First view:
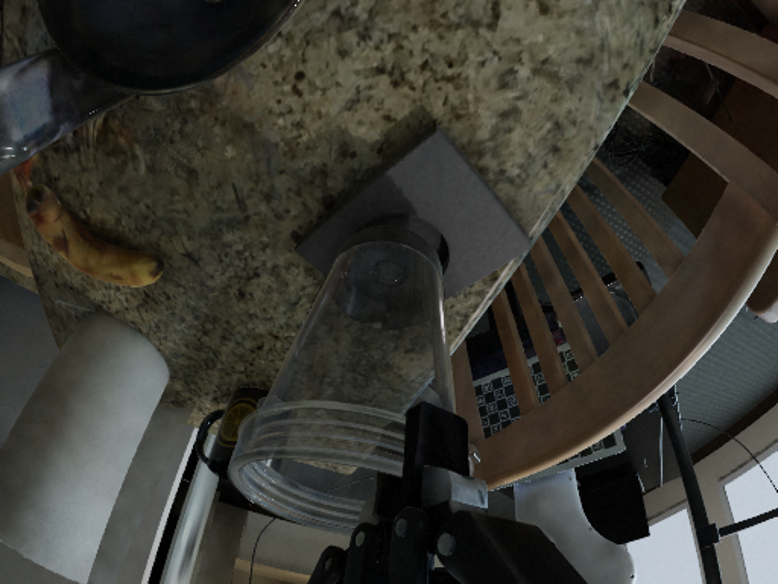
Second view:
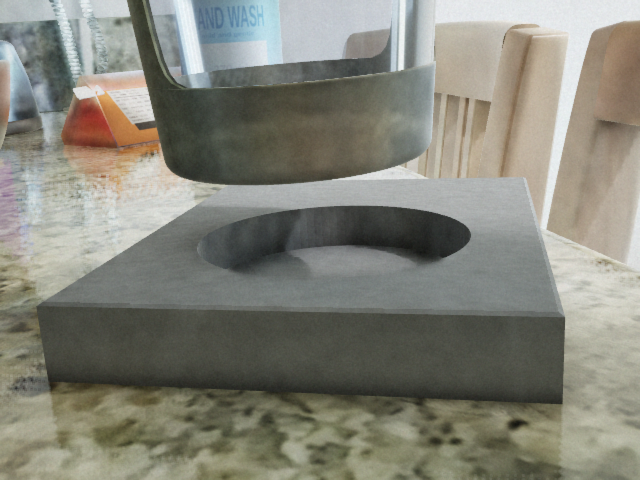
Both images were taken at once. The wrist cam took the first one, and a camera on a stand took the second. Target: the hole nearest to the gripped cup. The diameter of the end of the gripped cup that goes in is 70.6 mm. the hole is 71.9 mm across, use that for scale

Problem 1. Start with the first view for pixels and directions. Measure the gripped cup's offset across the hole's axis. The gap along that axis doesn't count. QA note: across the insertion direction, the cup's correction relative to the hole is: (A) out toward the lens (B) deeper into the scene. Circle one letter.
B
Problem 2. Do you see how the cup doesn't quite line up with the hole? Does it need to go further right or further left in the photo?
It needs to go further right.
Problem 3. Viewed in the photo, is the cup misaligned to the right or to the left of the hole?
Left
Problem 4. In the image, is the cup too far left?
Yes
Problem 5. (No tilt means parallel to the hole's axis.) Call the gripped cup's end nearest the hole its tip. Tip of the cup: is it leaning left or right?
Right.
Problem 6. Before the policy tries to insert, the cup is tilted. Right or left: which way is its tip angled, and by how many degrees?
Right, 2 degrees
